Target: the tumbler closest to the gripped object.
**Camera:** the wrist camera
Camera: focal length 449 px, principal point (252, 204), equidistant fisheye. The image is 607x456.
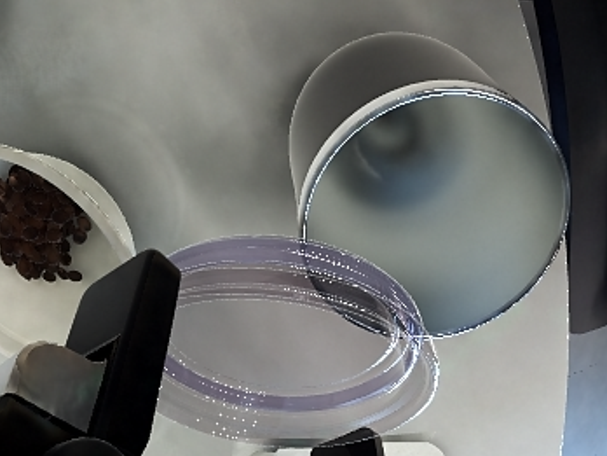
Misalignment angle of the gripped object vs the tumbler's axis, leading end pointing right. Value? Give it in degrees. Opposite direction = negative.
4

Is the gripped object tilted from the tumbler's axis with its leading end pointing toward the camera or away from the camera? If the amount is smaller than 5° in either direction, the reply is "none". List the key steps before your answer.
Leading end at (274, 331)
10 mm back along its center line: (270, 366)
If it were straight, that would be at (271, 360)
The difference has a component of 6.4 px away from the camera
At about 2.96 px/mm, that's 6.4 / 2.96 = 2.2 mm
Its rear end leans asin(2.2 / 10) = 13° that way, so its leading end points toward the camera
Answer: Toward

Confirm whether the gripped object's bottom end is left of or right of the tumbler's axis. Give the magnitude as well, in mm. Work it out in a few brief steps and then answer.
Leading end at (274, 331), tumbler at (444, 233)
Gap along the axis ≈ 18.7 mm
Pushed straight in, it lands at (279, 286)
Its miss has a component of 172.9 px left
Scale that way ≈ 3.66 px/mm
Offset = 172.9 / 3.66 = 47.2 mm
Answer: Left, 47.2 mm

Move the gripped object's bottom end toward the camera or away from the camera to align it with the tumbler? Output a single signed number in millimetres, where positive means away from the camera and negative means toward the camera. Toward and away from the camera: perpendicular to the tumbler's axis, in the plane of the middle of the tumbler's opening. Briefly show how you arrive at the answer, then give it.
Leading end at (274, 331), tumbler at (444, 233)
Gap along the axis ≈ 18.7 mm
Pushed straight in, it lands at (279, 286)
Its miss has a component of 25.9 px away from the camera
Scale that way ≈ 3.02 px/mm
Offset = 25.9 / 3.02 = 8.6 mm
Answer: -8.6

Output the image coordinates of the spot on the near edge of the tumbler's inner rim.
(432, 95)

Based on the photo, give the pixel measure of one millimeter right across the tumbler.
3.6

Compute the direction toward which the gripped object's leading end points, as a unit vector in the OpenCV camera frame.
[0.13, -0.65, 0.75]
